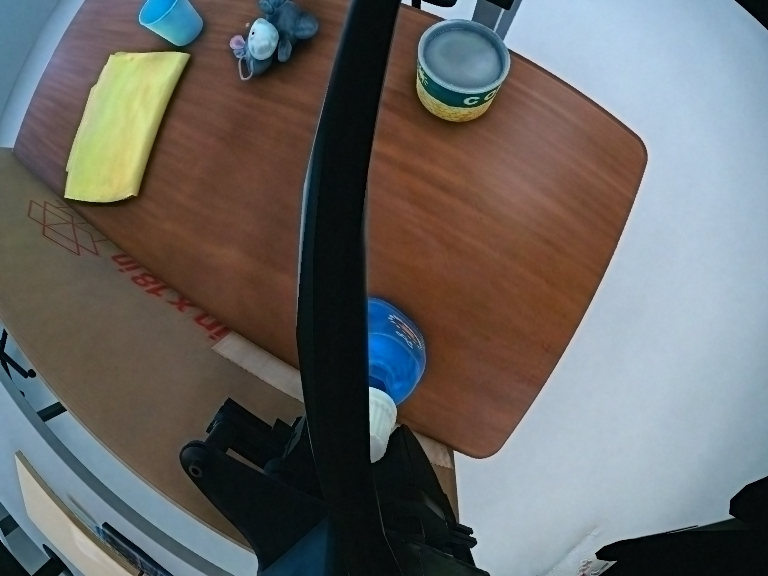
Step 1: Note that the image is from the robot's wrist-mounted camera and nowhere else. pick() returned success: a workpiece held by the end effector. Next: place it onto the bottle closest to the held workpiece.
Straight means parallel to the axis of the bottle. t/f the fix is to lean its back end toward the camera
true

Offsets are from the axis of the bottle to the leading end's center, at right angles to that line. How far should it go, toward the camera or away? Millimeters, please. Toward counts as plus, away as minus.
-1.9 mm

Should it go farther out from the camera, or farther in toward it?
Farther out from the camera, 1.9 mm.
